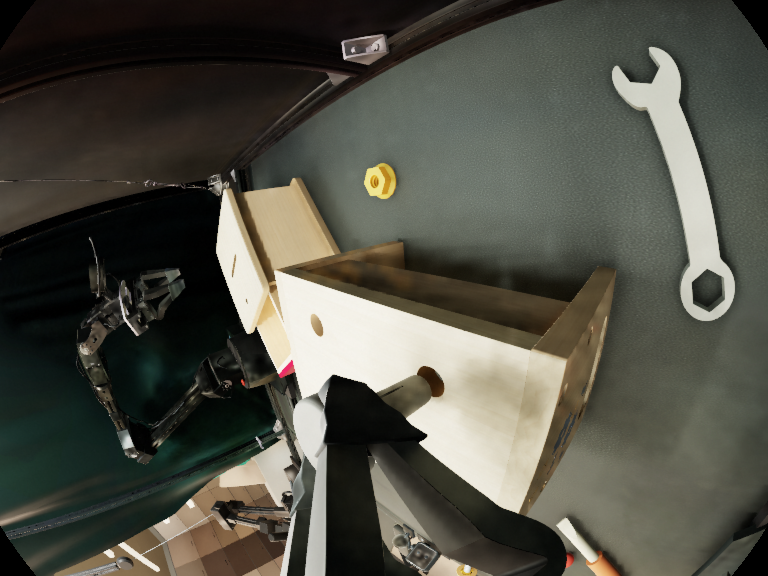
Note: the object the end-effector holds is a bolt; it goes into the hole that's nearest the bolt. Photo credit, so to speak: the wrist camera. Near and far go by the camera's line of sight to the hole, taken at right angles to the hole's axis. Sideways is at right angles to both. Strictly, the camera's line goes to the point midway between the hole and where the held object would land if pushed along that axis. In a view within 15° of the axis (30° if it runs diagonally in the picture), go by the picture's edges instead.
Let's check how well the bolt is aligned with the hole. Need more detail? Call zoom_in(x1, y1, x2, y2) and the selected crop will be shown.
zoom_in(360, 340, 460, 440)
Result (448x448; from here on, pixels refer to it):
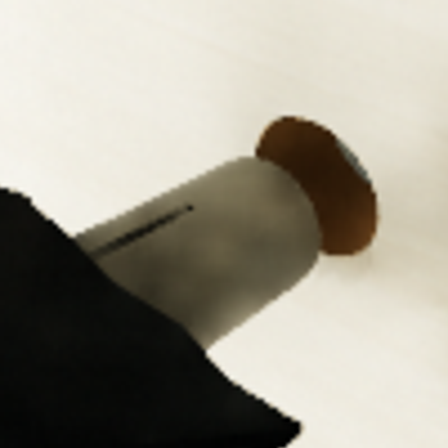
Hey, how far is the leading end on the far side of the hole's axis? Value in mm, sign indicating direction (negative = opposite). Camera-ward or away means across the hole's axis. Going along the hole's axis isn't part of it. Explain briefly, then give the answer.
Leading end at [263, 222], hole at [315, 188]
Gap along the axis ≈ 3.1 mm
Pushed straight in, it lands at [283, 207]
Its miss has a component of 37.2 px to the far side
Scale that way ≈ 6.13 px/mm
Offset = 37.2 / 6.13 = 6.1 mm
Final answer: 6.1
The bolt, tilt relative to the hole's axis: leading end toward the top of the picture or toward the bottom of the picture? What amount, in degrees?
3° down
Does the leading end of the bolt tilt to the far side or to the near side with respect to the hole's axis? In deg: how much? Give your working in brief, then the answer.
If it were straight, the bolt would be seen about 54° from end-on
It's seen about 45° from end-on
Its back end leans 54 - 45 = 9° to the near side, so its leading end points to the far side
Final answer: 9° to the far side
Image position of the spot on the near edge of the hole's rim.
[357, 157]
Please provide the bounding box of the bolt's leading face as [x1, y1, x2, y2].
[207, 155, 322, 286]
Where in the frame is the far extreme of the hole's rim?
[276, 215]
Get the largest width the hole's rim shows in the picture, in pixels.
155
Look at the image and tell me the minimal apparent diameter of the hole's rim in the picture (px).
98
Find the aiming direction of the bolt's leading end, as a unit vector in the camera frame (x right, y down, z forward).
[0.68, -0.13, 0.72]
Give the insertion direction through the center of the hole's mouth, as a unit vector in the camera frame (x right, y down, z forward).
[0.73, -0.27, 0.63]
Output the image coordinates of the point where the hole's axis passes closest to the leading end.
[294, 202]
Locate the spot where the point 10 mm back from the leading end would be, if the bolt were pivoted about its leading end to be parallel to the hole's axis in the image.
[193, 270]
